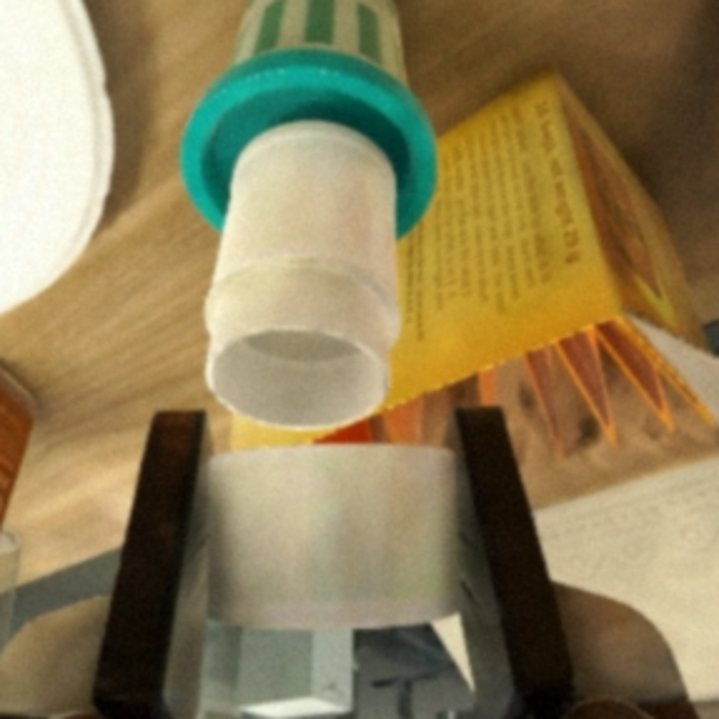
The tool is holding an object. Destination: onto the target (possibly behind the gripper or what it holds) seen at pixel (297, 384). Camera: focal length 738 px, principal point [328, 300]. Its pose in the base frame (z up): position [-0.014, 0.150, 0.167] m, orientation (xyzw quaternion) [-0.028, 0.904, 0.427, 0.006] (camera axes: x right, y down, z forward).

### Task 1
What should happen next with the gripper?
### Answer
Swing the object's tail end 4° left and 22° towards the camera, pivoting on its leading end. Shift the object 5.5 mm left and 9.7 mm away from the camera. Then push it straight on.
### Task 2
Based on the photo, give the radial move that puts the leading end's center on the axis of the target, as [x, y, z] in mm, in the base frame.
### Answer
[5.5, 9.7, 0.0]
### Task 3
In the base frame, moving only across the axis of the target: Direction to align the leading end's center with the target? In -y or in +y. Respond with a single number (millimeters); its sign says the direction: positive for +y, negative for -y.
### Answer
9.7
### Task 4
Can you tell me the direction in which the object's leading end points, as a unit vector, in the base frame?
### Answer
[0.07, -0.38, -0.92]
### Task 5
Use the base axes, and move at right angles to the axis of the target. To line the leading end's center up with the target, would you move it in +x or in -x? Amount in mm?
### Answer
+x, 5.5 mm
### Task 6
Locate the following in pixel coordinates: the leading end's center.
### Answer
[331, 456]
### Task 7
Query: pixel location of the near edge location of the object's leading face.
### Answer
[340, 443]
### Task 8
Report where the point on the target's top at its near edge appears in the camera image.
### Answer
[299, 327]
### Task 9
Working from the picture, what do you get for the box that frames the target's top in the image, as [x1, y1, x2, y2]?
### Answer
[205, 327, 390, 430]
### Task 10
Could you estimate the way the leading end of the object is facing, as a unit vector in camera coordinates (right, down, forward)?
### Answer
[-0.02, -0.96, 0.29]
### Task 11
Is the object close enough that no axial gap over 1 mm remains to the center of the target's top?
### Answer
No
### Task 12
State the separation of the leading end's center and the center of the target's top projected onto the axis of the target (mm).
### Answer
17.5 mm
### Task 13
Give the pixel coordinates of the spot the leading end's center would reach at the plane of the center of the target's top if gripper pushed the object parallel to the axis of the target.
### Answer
[335, 350]
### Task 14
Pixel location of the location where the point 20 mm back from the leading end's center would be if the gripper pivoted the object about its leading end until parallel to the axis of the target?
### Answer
[326, 610]
